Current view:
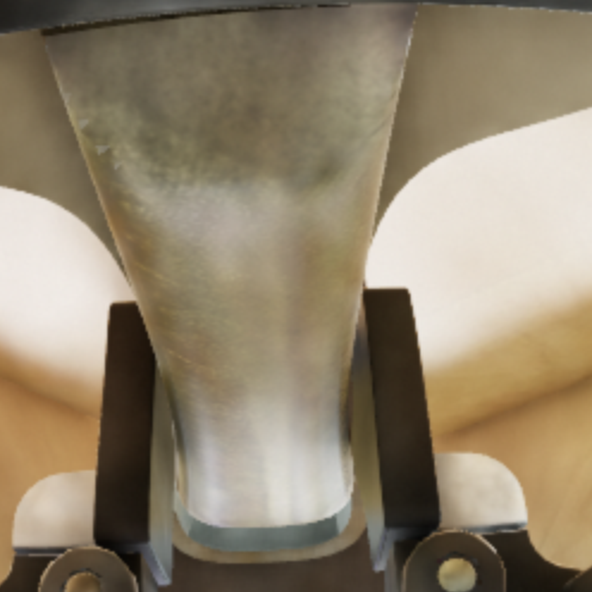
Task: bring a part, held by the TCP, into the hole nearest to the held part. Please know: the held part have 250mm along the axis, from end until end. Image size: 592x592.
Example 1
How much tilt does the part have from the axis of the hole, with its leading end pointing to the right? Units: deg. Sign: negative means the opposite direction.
1
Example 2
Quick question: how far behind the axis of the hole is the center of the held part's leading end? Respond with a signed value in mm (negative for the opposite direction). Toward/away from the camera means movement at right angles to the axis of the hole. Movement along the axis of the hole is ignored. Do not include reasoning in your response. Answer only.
0
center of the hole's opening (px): (262,492)
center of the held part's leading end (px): (262,475)
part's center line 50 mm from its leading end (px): (254,325)
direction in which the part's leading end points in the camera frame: [-0.01, 0.50, 0.87]
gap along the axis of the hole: 8 mm
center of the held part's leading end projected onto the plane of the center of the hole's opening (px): (263,491)
